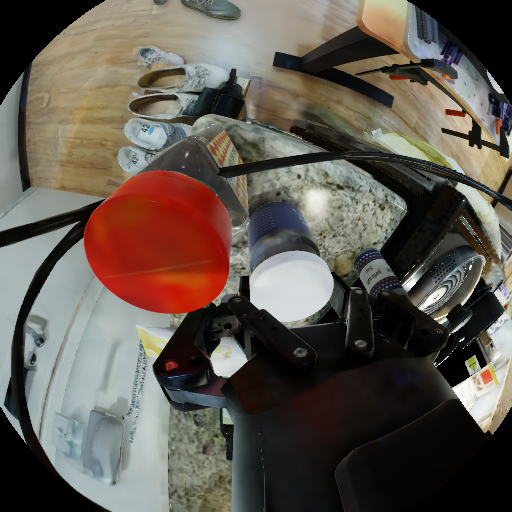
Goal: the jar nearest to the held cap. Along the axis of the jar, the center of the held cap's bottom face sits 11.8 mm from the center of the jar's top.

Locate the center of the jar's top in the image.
(288, 277)
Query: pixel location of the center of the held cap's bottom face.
(290, 285)
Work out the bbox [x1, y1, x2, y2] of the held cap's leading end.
[248, 250, 330, 312]
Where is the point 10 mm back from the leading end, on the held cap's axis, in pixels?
(292, 294)
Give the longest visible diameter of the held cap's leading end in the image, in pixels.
83
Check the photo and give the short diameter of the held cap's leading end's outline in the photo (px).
60
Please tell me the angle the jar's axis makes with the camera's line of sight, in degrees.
49
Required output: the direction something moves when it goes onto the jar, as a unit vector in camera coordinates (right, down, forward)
[-0.07, -0.65, 0.76]
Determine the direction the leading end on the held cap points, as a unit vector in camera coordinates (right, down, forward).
[-0.03, -0.57, 0.82]
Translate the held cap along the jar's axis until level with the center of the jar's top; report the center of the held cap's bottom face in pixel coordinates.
(287, 274)
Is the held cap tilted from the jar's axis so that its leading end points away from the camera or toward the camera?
Away
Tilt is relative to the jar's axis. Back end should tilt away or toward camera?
away
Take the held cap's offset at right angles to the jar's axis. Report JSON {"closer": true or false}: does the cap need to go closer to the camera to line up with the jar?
{"closer": false}
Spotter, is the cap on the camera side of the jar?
Yes
